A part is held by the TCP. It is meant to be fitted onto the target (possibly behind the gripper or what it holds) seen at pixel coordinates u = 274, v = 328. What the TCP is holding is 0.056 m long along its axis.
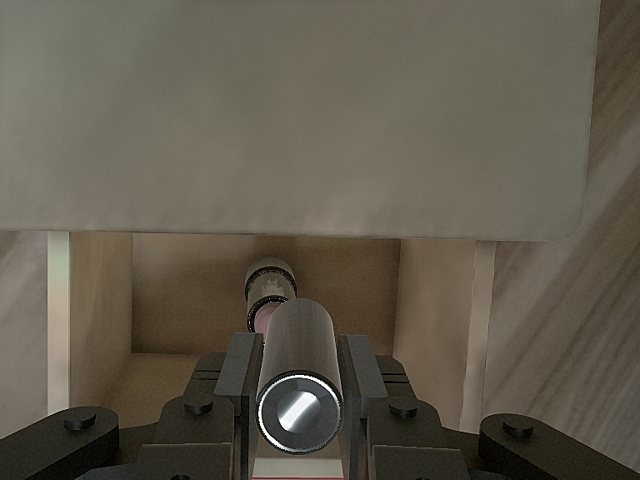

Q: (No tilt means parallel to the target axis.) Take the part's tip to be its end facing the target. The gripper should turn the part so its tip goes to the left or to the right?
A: So the tip goes to the left.
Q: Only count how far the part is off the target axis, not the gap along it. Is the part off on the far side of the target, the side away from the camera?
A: Yes
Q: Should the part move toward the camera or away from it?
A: toward
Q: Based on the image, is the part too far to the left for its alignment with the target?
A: No
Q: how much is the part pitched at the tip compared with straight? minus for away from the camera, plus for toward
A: +2°
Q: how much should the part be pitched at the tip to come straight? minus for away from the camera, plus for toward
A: -2°
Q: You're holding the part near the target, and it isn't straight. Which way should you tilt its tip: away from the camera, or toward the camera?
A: away
